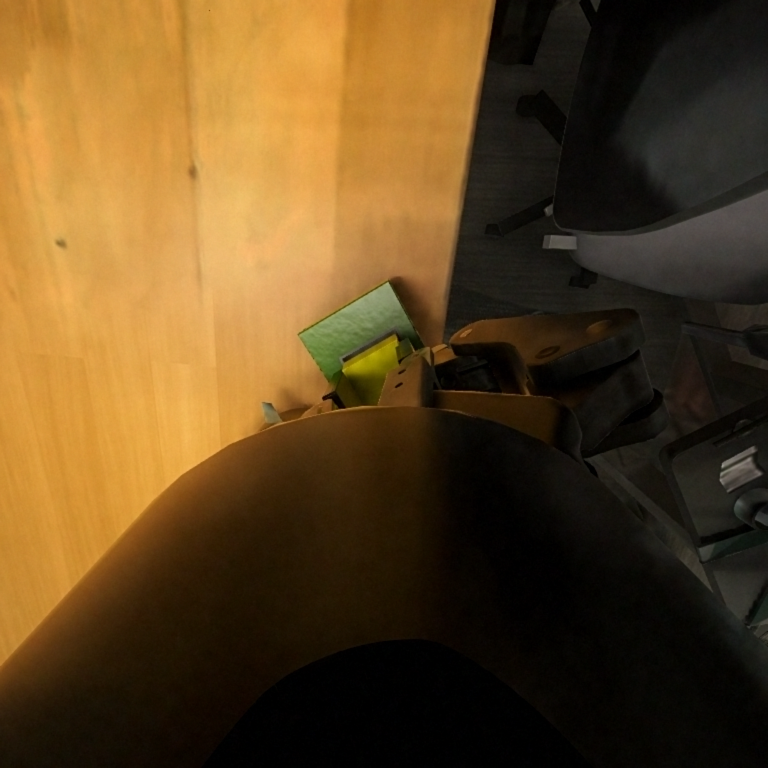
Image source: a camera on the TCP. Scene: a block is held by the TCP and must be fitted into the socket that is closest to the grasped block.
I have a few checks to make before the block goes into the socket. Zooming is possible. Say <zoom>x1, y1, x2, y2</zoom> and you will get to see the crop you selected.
<zoom>290, 300, 440, 450</zoom>
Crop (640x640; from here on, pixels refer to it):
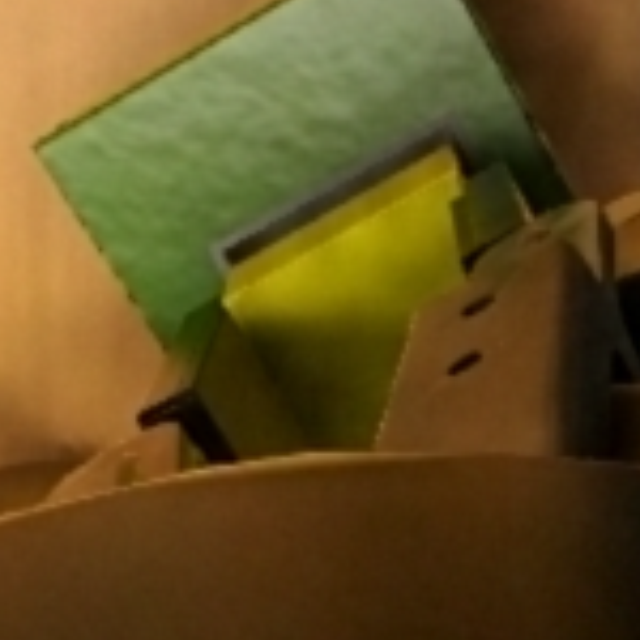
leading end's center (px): (387, 302)
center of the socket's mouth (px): (387, 294)
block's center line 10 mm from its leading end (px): (388, 328)
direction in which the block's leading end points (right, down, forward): [-0.02, -0.34, 0.94]
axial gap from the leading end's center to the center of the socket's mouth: 5.7 mm
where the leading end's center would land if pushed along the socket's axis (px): (388, 289)
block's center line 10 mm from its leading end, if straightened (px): (385, 327)
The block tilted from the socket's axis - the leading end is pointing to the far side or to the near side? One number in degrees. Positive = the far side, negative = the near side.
-1
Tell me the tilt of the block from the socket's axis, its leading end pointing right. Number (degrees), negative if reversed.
-2
